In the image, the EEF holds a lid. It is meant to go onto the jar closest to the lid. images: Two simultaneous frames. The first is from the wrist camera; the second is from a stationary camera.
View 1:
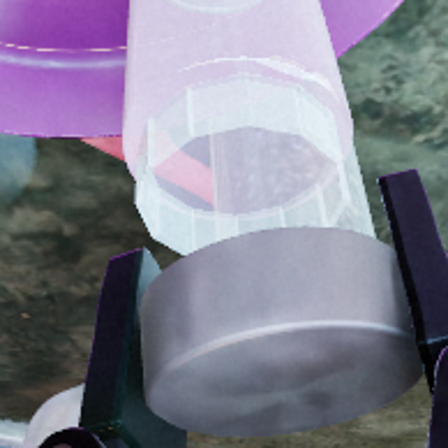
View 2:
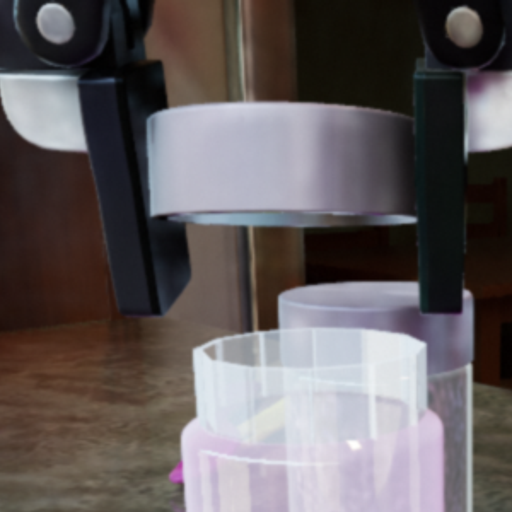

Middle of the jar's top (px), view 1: (244, 200)
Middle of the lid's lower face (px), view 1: (275, 302)
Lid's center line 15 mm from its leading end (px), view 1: (289, 391)
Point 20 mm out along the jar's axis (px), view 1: (254, 296)
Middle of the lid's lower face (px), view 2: (293, 220)
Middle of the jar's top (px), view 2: (311, 346)
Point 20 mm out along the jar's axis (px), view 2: (306, 221)
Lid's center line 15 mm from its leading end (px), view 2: (289, 123)
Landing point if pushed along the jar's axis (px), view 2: (298, 343)
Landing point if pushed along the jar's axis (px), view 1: (264, 206)

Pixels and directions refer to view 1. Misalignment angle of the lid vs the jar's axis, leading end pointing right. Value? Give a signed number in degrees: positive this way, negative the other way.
-2

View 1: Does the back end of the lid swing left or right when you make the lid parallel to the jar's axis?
Left

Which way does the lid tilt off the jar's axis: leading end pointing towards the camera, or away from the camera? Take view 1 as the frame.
Towards

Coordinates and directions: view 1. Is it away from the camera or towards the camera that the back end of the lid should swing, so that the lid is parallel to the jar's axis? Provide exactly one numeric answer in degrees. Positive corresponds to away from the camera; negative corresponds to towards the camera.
-6

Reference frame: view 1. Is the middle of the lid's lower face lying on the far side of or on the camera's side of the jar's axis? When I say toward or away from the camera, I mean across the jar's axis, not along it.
Far side

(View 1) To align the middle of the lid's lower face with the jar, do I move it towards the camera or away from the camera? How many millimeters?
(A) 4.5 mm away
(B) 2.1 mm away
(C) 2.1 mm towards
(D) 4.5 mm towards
C

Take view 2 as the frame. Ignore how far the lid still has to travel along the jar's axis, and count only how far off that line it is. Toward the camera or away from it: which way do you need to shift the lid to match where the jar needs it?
Toward
